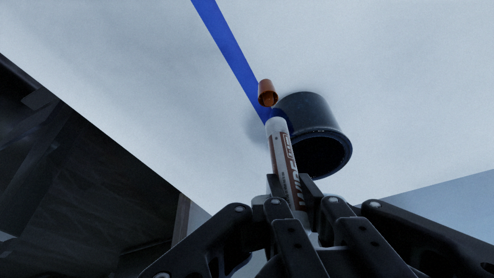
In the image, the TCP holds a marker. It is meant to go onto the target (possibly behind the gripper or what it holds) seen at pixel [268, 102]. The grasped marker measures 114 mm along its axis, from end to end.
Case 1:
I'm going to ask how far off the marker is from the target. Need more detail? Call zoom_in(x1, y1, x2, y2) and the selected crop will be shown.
zoom_in(220, 60, 320, 160)
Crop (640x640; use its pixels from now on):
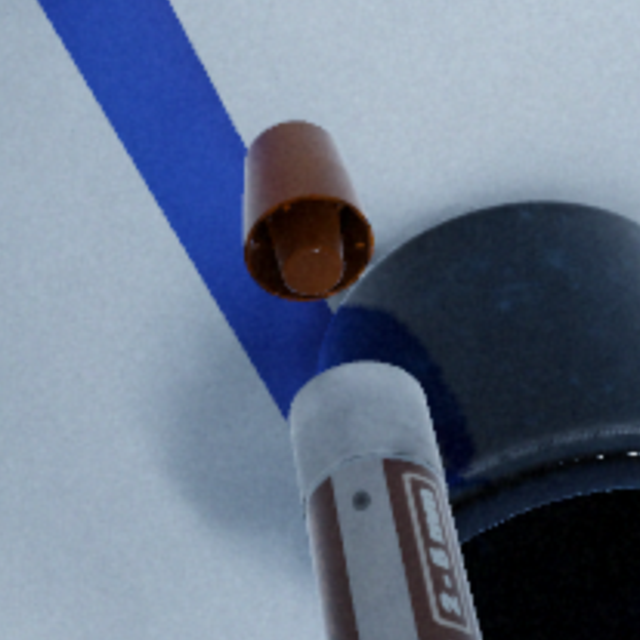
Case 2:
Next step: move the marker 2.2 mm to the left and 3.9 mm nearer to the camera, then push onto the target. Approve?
Not yet. Swing the marker's tail end 2° nearer to the camera, pivoting on its leading end. Then make that move, and push it straight on.
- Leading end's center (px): (357, 410)
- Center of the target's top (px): (313, 273)
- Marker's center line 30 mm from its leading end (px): (391, 588)
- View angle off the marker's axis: 45°
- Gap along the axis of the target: 25.4 mm
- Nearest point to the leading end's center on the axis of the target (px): (336, 392)
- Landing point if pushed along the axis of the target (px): (333, 292)
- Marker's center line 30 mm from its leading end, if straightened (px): (391, 581)
